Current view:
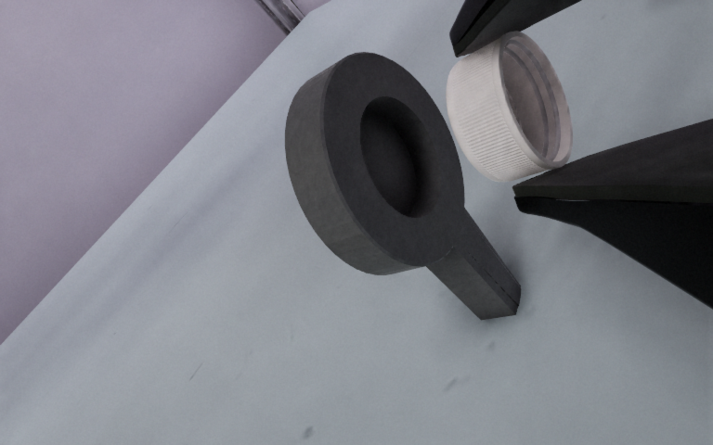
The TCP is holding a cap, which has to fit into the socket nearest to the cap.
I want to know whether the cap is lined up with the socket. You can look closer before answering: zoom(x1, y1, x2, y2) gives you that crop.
zoom(260, 10, 590, 340)
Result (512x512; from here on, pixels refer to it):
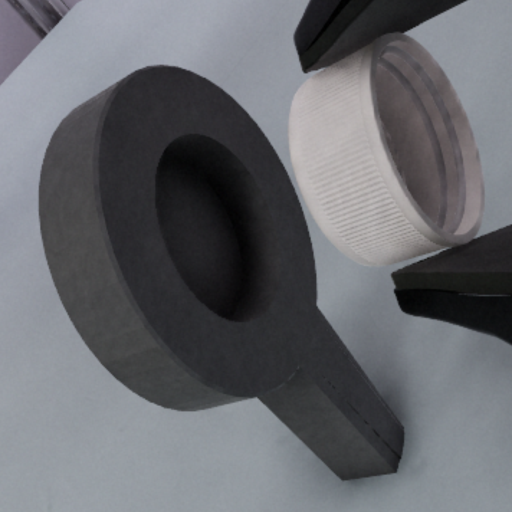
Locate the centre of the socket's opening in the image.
(222, 227)
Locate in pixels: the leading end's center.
(344, 173)
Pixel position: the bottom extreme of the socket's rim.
(258, 317)
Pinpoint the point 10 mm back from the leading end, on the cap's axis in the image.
(405, 148)
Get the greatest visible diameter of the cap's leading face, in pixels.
199 px
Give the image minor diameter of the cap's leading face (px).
96 px
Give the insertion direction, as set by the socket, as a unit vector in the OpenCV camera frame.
[-0.72, 0.24, 0.65]
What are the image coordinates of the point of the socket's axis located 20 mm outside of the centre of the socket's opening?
(326, 184)
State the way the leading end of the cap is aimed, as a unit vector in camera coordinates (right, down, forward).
[-0.69, 0.23, 0.68]
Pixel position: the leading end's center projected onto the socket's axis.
(345, 176)
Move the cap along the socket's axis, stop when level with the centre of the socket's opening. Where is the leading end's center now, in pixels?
(220, 225)
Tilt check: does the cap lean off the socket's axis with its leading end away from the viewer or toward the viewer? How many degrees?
Away, 3 degrees
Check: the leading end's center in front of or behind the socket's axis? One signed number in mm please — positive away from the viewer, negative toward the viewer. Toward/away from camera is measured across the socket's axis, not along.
-0.1
